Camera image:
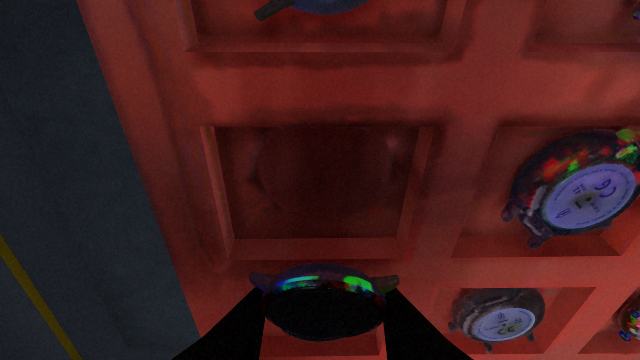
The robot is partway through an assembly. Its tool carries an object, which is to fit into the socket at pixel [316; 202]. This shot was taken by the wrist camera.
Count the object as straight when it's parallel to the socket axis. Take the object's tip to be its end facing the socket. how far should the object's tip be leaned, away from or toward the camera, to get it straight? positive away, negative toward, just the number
+9°

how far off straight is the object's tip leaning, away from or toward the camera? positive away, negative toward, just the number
-9°

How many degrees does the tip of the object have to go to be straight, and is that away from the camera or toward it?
9°, away from the camera

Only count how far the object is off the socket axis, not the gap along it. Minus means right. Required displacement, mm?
2 mm

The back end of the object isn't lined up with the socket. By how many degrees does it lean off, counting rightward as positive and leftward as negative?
-4°

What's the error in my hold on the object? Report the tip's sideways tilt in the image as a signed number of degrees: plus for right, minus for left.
4°

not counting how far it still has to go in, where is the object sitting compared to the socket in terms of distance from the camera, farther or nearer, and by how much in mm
farther, 30 mm

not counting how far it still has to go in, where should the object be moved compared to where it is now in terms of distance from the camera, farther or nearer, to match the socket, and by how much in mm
nearer, 30 mm
